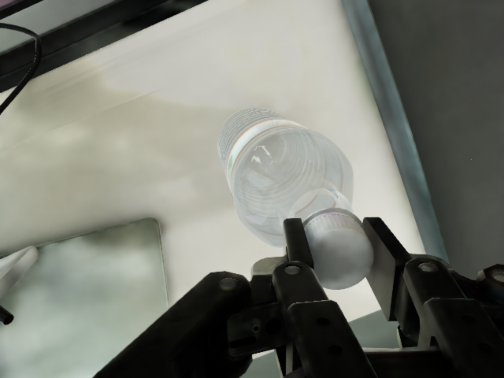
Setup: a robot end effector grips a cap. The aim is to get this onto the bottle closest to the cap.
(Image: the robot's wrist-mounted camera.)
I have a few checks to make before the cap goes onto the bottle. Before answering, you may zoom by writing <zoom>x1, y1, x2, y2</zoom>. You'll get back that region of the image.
<zoom>250, 110, 400, 260</zoom>
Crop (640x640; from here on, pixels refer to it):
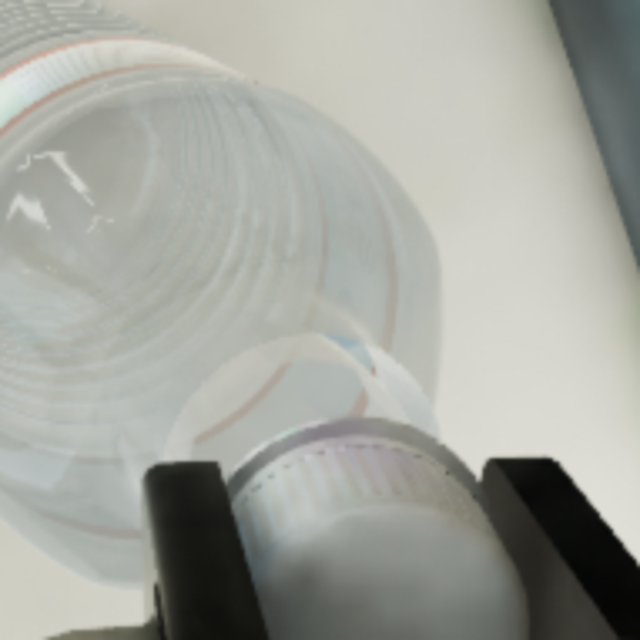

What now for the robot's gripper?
Tilt the cap's rear end 7 degrees to the right and 4 degrees toward the top of the picture, pivoting on its leading end. Move the cap 3.1 mm to the left and 6.4 mm toward the top of the picture. Then push it straight on.

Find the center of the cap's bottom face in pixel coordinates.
(344, 553)

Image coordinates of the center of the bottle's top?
(302, 475)

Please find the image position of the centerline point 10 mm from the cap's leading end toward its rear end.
(365, 605)

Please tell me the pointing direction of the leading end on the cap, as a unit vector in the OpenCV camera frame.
[-0.01, -0.34, 0.94]

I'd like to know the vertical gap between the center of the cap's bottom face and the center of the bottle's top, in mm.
3.6

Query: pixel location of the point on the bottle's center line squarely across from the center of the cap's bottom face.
(314, 488)
